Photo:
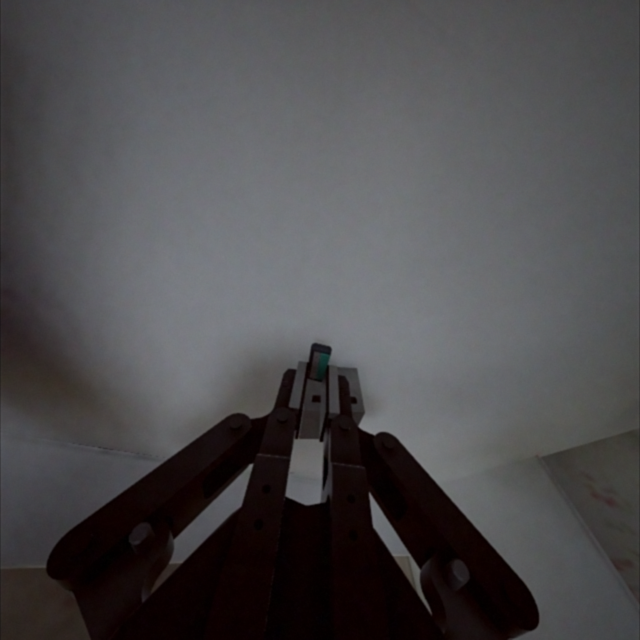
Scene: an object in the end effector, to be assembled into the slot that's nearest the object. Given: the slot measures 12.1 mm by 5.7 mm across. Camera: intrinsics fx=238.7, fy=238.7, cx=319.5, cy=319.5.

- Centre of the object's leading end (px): (314, 377)
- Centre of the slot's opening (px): (319, 398)
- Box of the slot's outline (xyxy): [311, 395, 327, 402]
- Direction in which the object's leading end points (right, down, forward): [-0.11, 0.60, 0.79]
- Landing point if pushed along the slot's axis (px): (311, 397)
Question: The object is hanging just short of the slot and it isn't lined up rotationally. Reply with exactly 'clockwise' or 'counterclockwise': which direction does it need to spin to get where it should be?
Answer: counterclockwise
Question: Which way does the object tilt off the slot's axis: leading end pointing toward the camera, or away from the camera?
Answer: Away
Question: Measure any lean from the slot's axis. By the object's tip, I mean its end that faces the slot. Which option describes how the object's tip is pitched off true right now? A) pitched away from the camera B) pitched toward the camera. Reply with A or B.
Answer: A
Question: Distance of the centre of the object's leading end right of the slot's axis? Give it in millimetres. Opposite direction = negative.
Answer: -6.1
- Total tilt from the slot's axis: 11 deg
